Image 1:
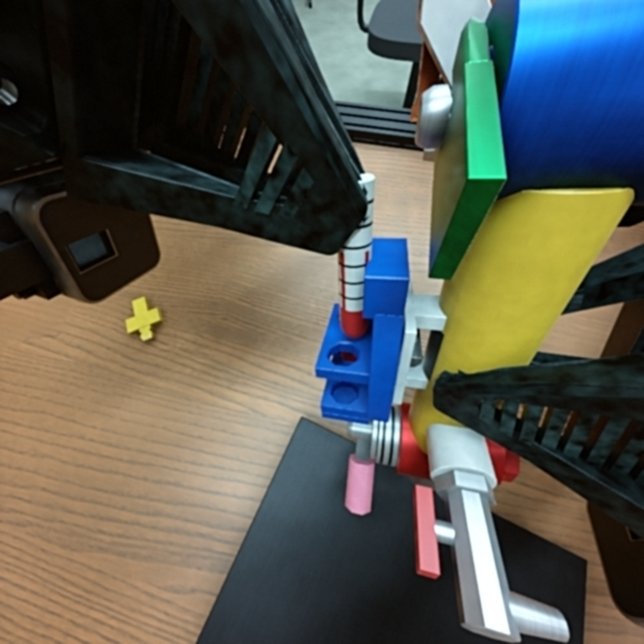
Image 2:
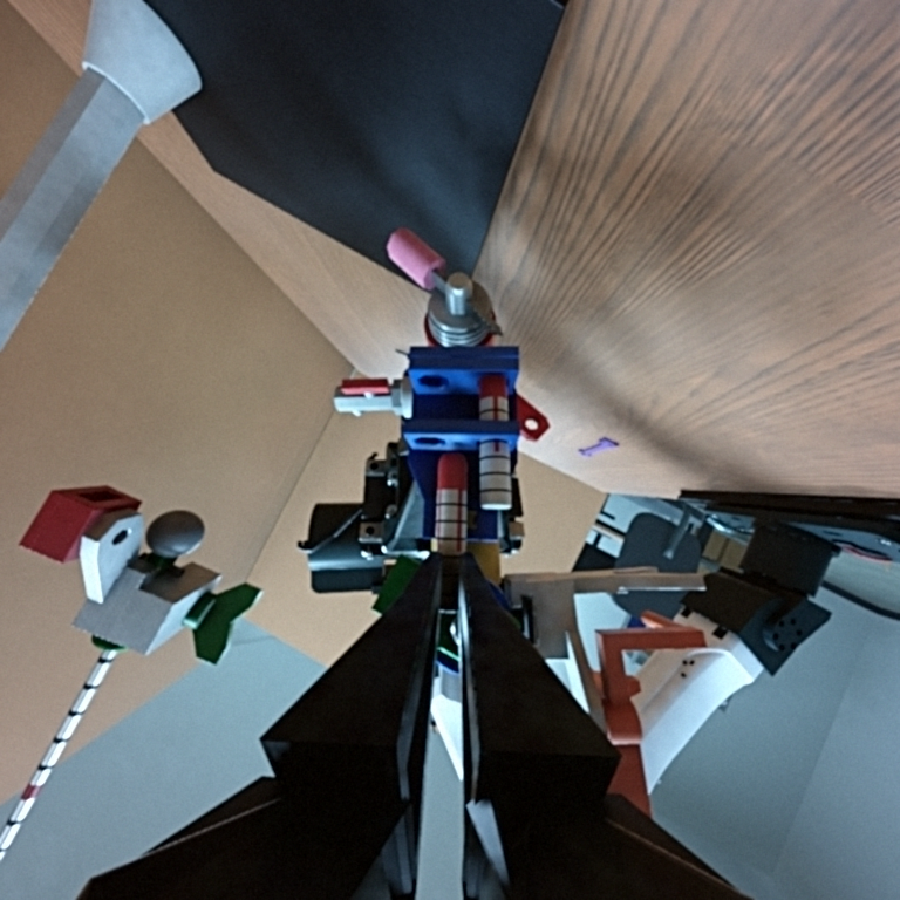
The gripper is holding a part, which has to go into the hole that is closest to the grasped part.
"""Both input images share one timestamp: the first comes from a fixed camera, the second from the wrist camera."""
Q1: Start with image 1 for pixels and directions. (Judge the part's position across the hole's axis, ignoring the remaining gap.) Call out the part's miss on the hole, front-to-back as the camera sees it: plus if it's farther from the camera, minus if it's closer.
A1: +7 mm
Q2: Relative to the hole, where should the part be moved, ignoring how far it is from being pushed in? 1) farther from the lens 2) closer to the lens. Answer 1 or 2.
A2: 2
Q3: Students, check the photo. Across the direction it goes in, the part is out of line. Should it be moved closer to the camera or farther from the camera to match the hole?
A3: Closer
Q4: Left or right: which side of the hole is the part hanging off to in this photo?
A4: right
